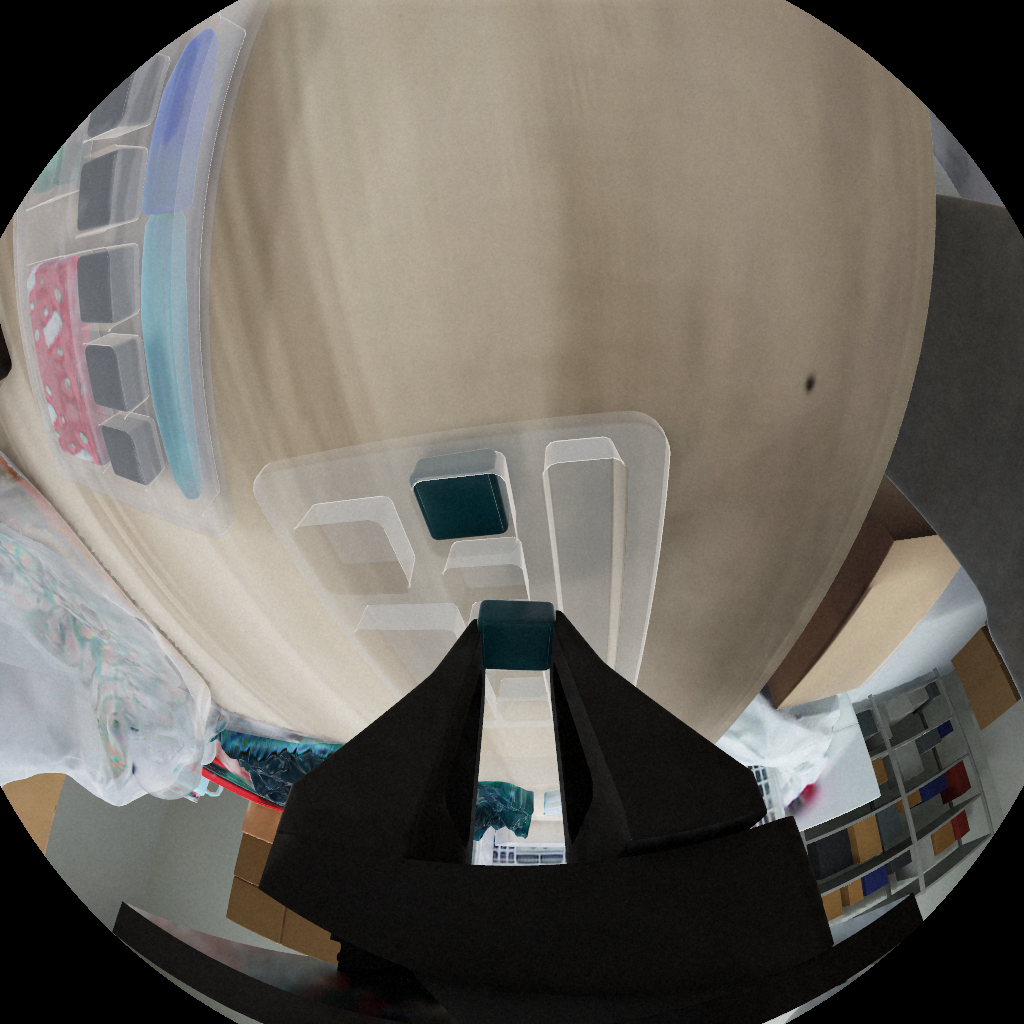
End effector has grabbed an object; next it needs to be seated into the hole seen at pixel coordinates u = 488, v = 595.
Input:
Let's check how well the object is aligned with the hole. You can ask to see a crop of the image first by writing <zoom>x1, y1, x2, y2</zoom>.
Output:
<zoom>410, 500, 620, 710</zoom>
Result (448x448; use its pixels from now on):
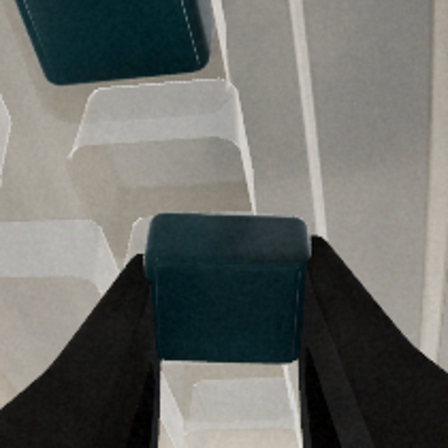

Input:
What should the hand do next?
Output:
Tilt the object's rear end 11° away from the camera, pivoting on its leading end. Twist it 9° counterclockwise, as seen from its rear end. Move the object 8.7 mm left and 7.9 mm toward the camera. Then slide it straight in.

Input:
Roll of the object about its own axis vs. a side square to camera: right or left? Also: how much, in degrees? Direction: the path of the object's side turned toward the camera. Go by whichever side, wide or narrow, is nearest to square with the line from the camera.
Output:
0°
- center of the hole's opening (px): (166, 203)
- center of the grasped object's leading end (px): (227, 264)
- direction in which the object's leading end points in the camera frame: [0.04, -0.46, 0.89]
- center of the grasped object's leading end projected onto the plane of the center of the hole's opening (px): (228, 244)
